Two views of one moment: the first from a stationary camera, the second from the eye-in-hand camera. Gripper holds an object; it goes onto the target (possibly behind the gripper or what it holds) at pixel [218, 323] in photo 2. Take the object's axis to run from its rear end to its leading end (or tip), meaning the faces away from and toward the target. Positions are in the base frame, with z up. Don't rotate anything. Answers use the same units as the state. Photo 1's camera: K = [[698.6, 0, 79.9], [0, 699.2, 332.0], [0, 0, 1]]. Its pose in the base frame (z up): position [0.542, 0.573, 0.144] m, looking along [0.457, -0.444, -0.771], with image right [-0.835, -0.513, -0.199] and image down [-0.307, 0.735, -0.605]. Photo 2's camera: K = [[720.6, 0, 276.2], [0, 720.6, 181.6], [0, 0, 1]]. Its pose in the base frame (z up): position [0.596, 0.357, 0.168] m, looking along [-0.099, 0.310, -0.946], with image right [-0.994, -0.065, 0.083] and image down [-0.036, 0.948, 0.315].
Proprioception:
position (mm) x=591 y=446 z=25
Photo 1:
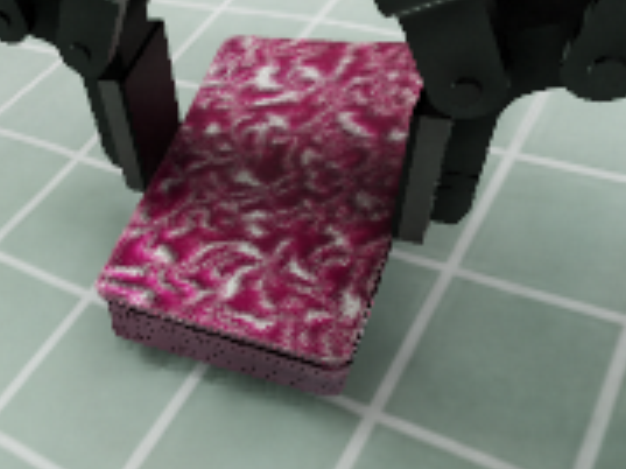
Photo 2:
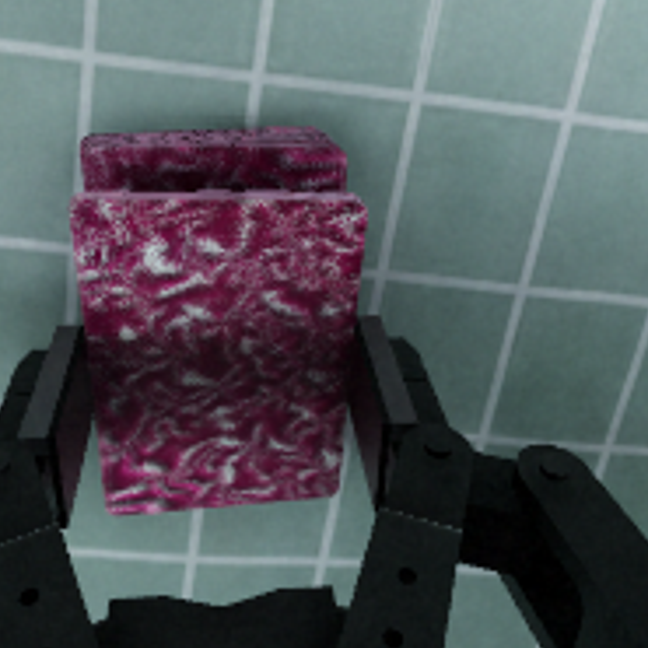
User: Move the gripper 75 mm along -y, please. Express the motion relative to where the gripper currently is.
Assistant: x=0 y=-75 z=0

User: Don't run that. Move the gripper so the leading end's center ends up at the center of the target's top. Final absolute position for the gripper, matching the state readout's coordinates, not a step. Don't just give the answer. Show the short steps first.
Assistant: Now at x=591 y=446 z=25
Move by x=1 y=-3 z=-11
x: 591 + 1 = 592
y: 446 - 3 = 443
z: 25 - 11 = 14
Final answer: x=592 y=443 z=14
